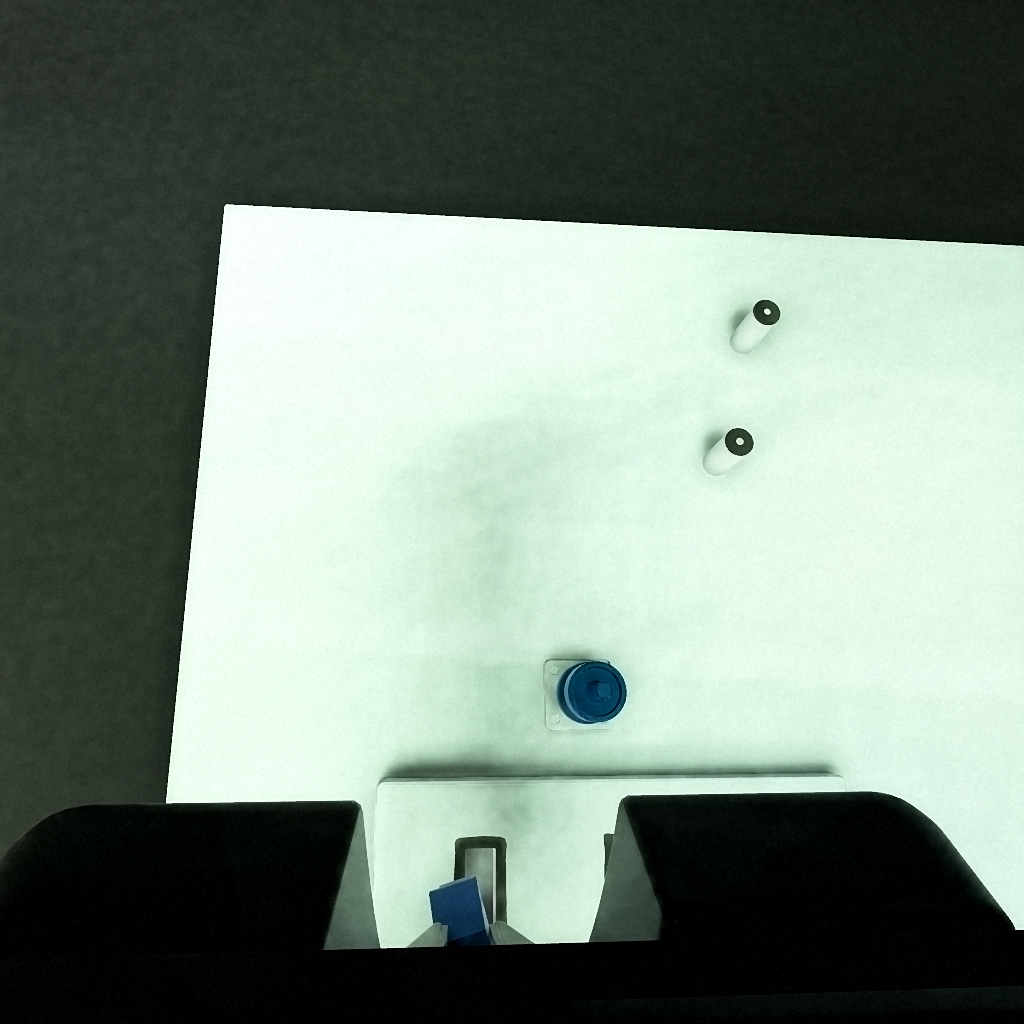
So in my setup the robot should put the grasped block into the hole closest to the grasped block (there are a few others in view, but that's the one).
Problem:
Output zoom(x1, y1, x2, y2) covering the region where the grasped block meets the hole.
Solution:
zoom(370, 830, 560, 1020)
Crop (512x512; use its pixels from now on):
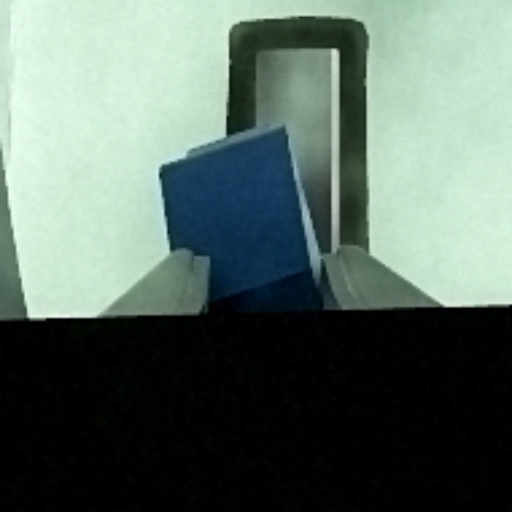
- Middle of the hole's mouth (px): [297, 169]
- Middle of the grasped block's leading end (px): [260, 261]
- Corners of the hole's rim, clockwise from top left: [255, 49], [341, 48], [340, 292], [252, 295]
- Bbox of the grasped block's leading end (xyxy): [186, 123, 334, 404]
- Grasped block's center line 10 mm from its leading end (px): [261, 299]
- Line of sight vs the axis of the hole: 11.9°
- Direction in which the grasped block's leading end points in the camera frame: [-0.07, 0.24, 0.97]
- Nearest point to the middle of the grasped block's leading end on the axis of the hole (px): [311, 227]
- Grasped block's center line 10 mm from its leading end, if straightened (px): [265, 297]
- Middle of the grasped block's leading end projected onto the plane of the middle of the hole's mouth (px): [251, 200]
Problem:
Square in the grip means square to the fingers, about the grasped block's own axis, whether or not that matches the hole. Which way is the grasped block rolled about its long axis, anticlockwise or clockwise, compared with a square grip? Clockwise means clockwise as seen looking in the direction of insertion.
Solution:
Anticlockwise
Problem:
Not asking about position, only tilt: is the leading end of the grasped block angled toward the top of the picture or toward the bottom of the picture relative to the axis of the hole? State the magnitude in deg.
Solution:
0.4° up
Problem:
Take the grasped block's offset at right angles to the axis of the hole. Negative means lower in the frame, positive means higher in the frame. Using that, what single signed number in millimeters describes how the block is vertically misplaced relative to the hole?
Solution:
-2 mm
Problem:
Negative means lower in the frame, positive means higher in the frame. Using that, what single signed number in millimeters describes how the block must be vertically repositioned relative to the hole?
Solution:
+2 mm
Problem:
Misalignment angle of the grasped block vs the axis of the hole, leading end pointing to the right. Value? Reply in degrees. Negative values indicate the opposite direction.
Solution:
1.3
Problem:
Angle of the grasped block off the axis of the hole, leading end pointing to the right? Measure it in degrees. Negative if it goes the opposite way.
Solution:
1.3
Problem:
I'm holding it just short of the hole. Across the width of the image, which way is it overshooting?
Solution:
To the left.
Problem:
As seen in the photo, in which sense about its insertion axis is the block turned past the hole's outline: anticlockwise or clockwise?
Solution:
anticlockwise
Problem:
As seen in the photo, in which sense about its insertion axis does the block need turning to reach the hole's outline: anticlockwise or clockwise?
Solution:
clockwise
